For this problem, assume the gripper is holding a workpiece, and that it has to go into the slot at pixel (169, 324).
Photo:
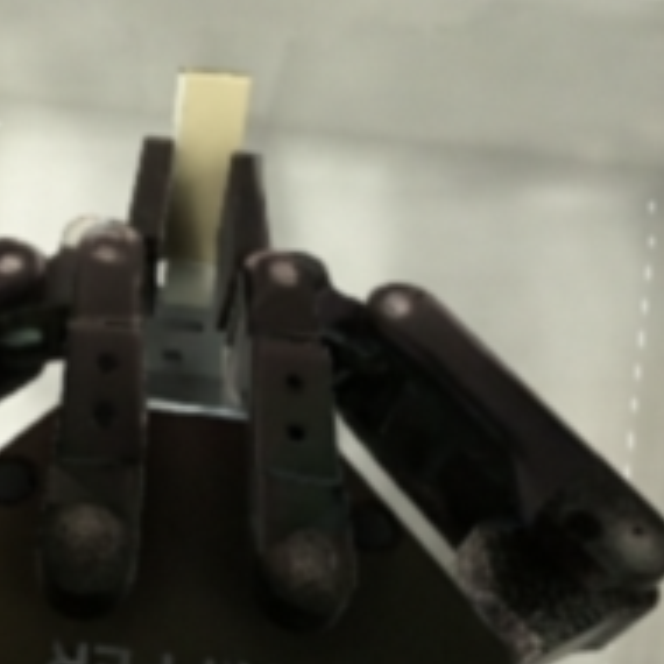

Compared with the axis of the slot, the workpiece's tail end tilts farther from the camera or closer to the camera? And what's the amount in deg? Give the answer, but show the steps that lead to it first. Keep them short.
If it were straight, the workpiece would be seen about 62° from end-on
It's seen about 61° from end-on
Its tail end leans 62 - 61 = 1° closer to the camera, so its leading end points farther from the camera
Final answer: 1° closer
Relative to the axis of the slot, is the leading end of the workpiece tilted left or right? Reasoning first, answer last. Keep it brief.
Leading end at x=186, y=303
50 mm back along its center line: x=211, y=99
If it were straight, that would be at x=219, y=98
The difference has a component of 7.7 px left
At about 4.7 px/mm, that's 7.7 / 4.7 = 1.6 mm
Its tail end leans asin(1.6 / 50) = 2° that way, so its leading end points right
Final answer: Right
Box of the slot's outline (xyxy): [135, 316, 202, 332]
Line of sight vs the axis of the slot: 61°
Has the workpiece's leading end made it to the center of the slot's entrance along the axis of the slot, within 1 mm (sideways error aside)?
No
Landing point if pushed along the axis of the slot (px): x=183, y=319
